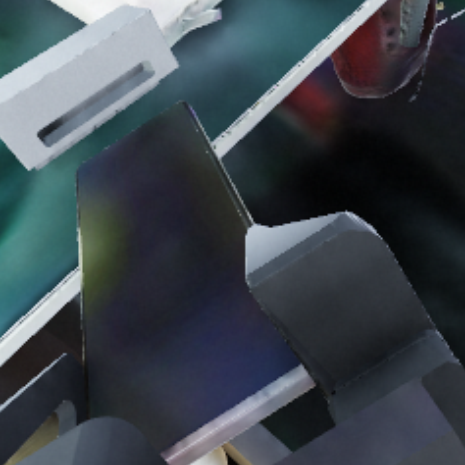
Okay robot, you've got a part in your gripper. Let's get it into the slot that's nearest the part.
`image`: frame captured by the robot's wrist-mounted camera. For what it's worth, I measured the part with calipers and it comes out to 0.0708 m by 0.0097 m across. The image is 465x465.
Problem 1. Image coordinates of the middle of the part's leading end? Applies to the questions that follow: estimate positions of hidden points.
(133, 137)
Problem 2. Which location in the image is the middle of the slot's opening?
(99, 101)
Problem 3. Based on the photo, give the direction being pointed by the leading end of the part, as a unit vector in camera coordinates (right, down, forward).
[-0.30, -0.48, 0.82]
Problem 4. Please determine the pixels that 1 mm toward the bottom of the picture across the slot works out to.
1.8
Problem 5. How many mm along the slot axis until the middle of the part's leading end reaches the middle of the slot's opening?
Unclear at this size: roughly 10 to 36 mm. A closer look would help.
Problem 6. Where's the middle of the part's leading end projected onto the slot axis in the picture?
(109, 109)
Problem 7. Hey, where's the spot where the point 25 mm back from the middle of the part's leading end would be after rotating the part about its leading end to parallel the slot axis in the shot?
(153, 152)
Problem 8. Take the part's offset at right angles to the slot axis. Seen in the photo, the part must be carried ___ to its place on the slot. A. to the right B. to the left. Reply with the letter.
B
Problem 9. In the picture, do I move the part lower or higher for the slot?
Move it higher in the picture.
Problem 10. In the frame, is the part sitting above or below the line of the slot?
Below
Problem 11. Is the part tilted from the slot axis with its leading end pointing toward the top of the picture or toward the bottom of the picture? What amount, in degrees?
10 degrees up
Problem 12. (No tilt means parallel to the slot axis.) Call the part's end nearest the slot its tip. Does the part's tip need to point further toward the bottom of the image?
Yes
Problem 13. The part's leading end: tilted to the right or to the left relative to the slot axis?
right
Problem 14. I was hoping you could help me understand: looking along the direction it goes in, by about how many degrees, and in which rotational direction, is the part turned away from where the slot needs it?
6° counterclockwise
